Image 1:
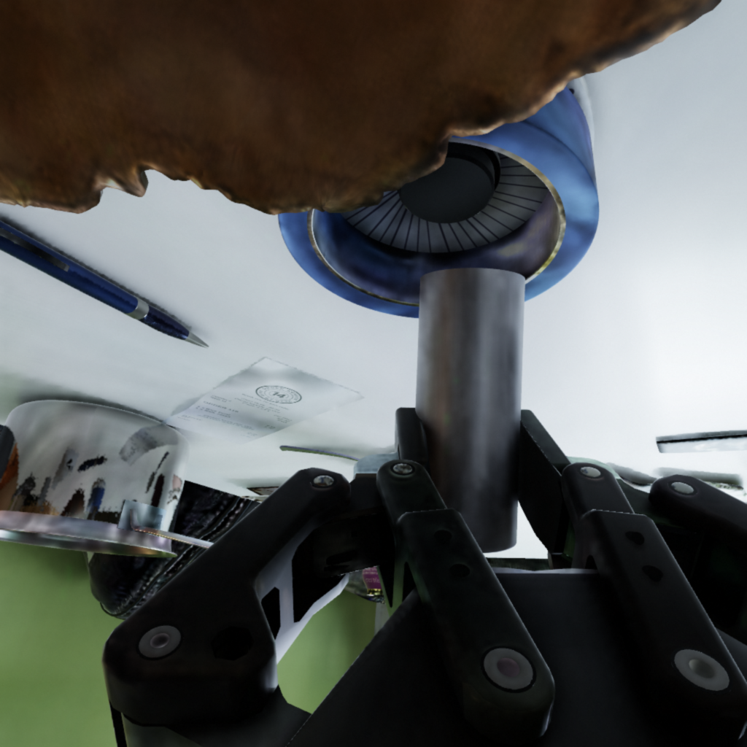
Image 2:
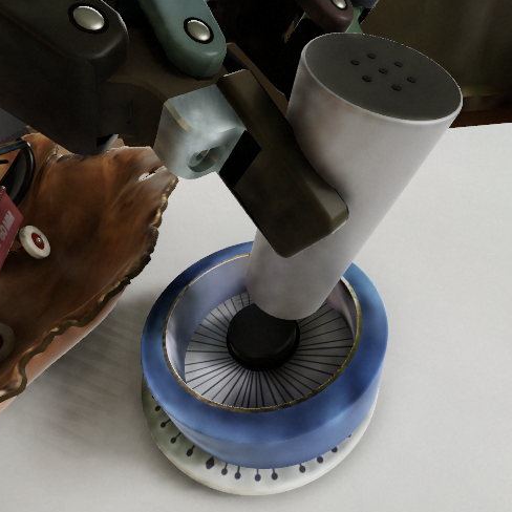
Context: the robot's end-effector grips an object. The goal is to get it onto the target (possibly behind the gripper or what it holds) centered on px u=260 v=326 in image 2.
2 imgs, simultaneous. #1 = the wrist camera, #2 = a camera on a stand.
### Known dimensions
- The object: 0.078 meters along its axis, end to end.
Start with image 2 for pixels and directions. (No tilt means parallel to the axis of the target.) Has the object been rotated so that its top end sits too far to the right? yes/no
yes

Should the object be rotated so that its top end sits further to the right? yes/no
no

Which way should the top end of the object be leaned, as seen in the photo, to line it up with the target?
Left

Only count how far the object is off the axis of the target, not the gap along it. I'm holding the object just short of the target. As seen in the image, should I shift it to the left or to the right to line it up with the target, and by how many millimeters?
To the left, 13.6 mm

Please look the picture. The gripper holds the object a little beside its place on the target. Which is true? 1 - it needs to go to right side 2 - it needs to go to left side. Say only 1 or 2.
2

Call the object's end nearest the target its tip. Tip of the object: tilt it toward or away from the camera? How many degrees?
Toward, 16°
